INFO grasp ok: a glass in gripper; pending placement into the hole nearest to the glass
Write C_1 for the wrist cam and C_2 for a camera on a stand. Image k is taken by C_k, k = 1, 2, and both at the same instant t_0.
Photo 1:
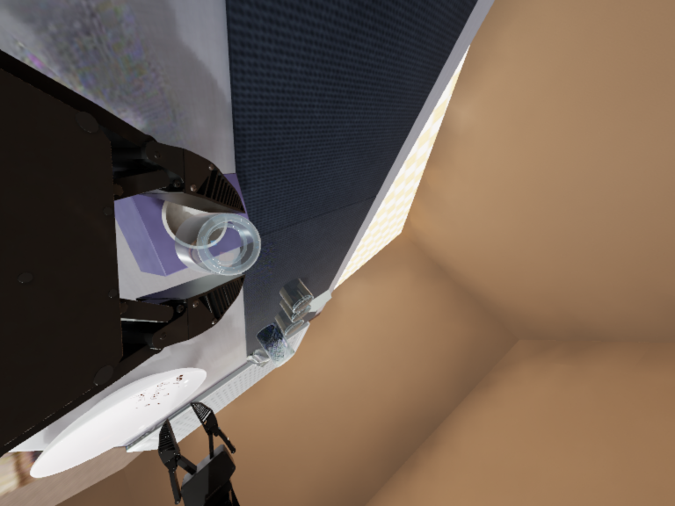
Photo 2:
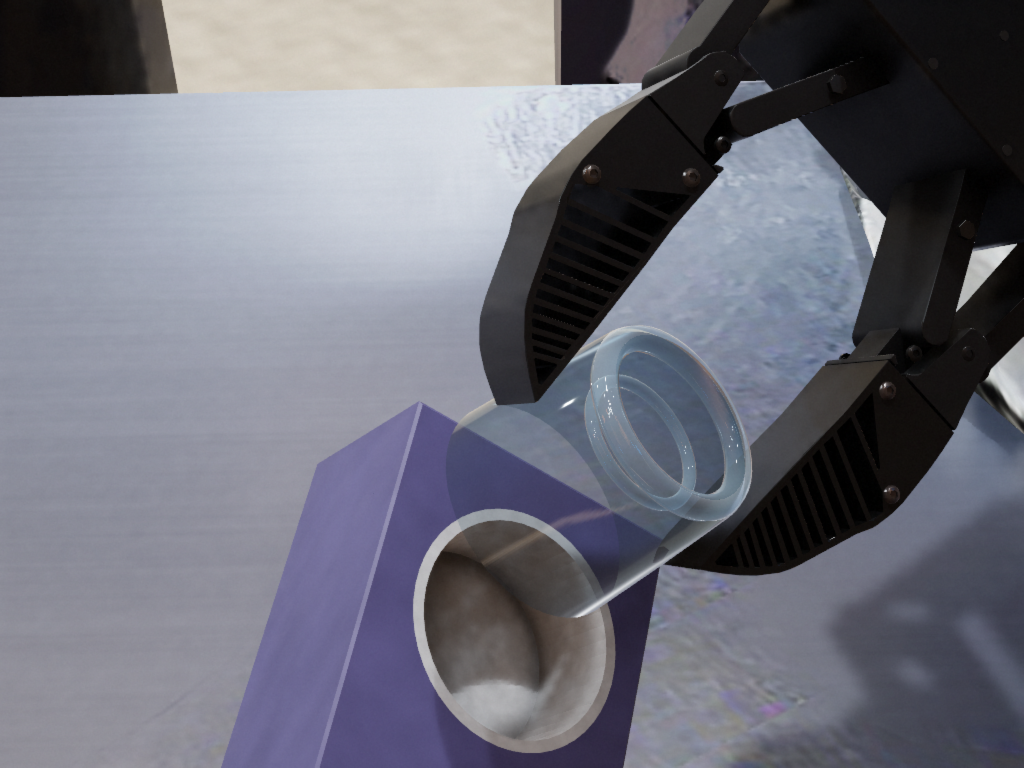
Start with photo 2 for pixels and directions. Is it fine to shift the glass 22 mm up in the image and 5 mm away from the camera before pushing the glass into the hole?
No. That move goes the wrong way. Swing the glass's rear end 6 degrees down in the image and 11 degrees toward the camera, pivoting on its leading end. Move the glass 22 mm down in the image and 5 mm away from the camera. Then slide it straight in.
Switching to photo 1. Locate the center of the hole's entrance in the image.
[198, 218]
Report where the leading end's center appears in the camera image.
[211, 243]
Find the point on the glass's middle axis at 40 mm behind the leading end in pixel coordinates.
[231, 244]
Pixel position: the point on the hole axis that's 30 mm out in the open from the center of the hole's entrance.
[218, 216]
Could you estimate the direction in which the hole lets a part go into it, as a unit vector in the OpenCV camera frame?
[-0.87, -0.04, 0.49]
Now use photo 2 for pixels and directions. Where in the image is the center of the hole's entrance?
[518, 628]
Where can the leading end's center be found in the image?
[535, 508]
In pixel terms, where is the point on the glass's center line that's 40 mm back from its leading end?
[668, 423]
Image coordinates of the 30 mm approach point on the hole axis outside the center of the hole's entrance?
[599, 595]
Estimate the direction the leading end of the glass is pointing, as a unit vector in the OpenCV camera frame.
[-0.66, 0.47, 0.59]
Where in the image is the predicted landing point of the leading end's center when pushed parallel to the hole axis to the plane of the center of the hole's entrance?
[461, 544]
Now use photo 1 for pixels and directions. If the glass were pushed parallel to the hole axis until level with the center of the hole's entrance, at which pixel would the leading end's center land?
[192, 242]
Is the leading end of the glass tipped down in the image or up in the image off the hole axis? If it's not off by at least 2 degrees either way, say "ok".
ok
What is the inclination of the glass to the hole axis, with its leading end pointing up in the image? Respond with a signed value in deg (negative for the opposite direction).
-1
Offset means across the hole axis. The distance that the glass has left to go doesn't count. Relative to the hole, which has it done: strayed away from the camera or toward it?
toward
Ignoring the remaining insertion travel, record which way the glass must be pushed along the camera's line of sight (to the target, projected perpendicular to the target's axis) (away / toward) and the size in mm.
Away, 7 mm
